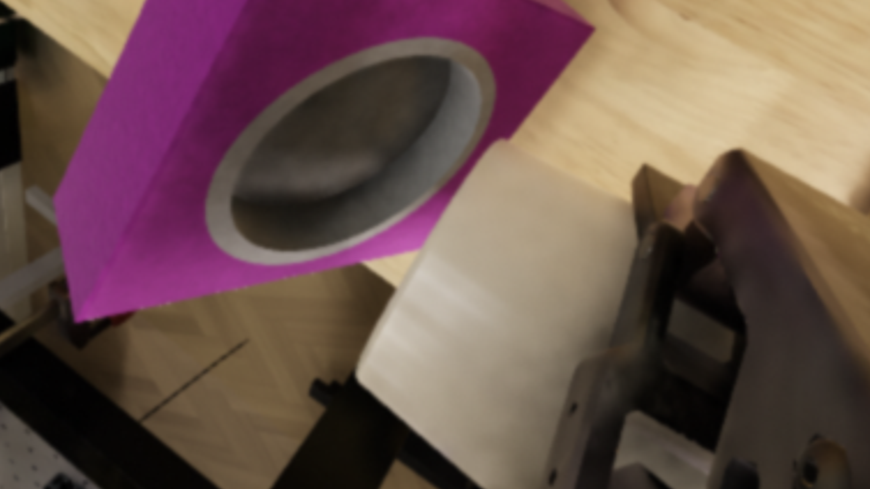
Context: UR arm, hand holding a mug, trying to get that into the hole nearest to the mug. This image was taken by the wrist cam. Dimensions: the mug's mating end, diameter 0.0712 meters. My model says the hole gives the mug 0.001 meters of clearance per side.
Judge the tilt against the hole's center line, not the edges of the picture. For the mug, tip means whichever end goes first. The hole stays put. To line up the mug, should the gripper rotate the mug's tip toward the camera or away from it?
Rotate the tip 17° away from the camera.

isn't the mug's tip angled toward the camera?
yes

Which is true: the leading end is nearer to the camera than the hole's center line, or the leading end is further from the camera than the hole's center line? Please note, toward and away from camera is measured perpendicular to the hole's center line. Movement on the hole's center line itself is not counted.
further

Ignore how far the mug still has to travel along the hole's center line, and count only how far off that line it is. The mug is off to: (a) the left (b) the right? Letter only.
b

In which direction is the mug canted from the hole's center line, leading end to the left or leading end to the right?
left
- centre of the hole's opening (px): (372, 160)
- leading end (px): (433, 247)
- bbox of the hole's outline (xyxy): [231, 55, 481, 251]
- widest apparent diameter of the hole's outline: 282 px
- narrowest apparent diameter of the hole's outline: 146 px
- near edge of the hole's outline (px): (324, 86)
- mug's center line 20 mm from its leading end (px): (498, 289)
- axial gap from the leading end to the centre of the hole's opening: 27 mm
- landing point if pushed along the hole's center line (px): (386, 174)
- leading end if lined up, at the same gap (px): (421, 236)
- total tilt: 28°
